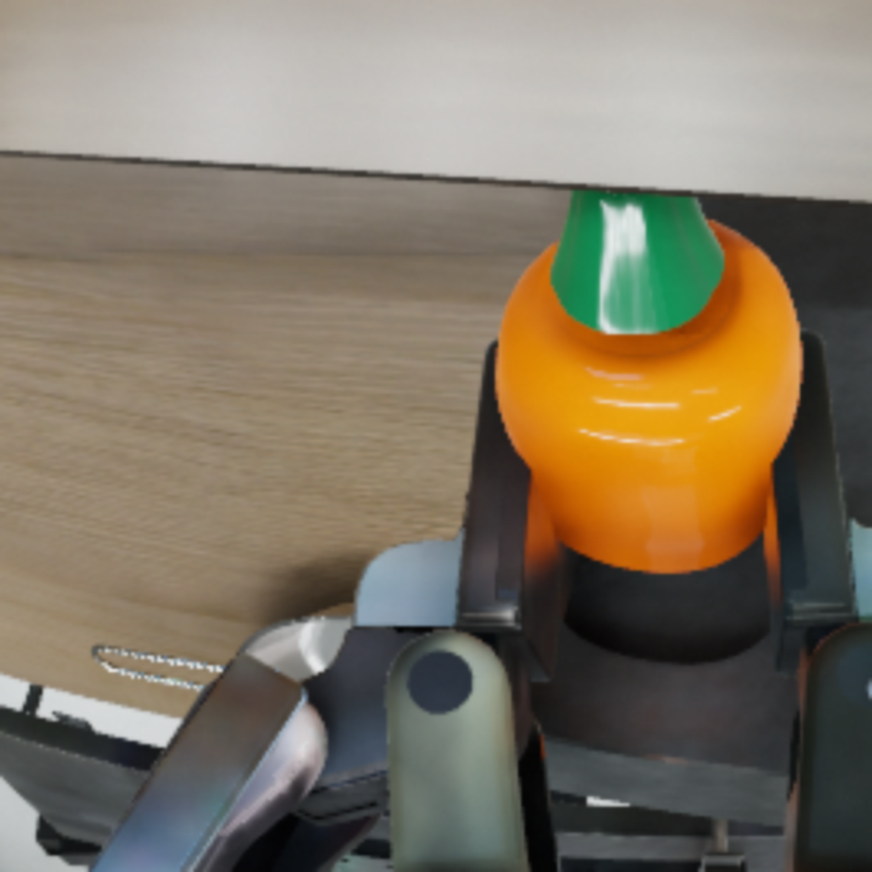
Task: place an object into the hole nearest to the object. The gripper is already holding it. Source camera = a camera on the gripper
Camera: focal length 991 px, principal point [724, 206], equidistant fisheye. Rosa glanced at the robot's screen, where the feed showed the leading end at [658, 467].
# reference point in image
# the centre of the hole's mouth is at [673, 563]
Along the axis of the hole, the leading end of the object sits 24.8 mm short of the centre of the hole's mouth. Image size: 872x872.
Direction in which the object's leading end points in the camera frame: [0.01, 0.71, 0.70]
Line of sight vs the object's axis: 31 degrees
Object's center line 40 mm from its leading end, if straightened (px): [628, 205]
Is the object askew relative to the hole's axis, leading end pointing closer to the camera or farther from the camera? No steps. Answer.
Farther
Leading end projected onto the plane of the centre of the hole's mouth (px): [672, 579]
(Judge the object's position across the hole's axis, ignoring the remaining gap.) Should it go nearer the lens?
No
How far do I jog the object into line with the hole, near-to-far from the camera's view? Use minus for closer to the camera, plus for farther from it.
+2.8 mm
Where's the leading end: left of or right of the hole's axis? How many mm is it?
Left, 0.4 mm
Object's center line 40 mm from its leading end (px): [631, 257]
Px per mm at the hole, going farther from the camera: 5.3
